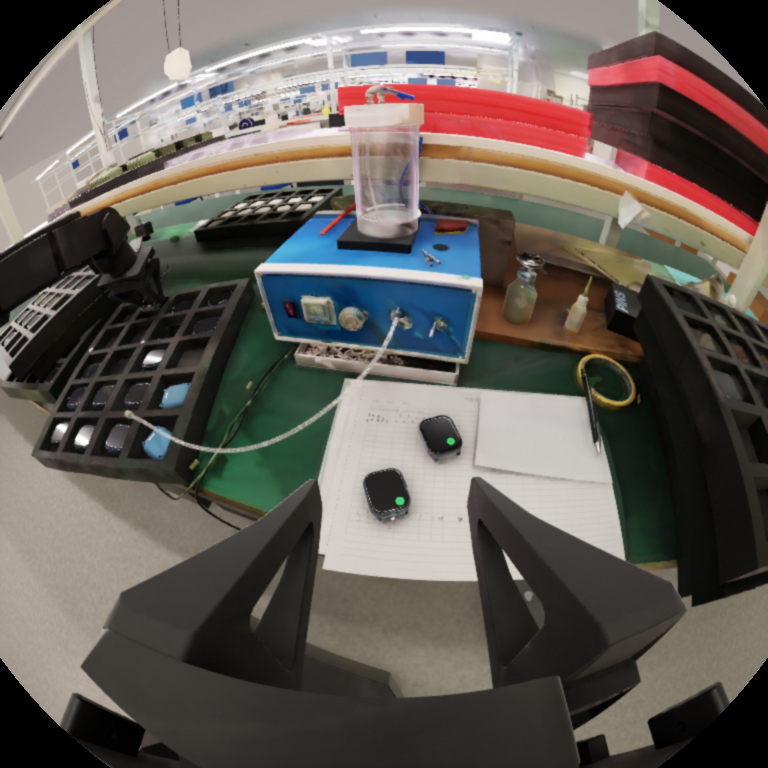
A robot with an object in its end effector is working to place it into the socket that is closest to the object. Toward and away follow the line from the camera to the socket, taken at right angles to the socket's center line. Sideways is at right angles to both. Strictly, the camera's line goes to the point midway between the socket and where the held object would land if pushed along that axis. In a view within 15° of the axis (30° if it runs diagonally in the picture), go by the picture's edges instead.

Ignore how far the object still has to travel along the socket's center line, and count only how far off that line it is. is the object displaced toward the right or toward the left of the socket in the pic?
toward the right
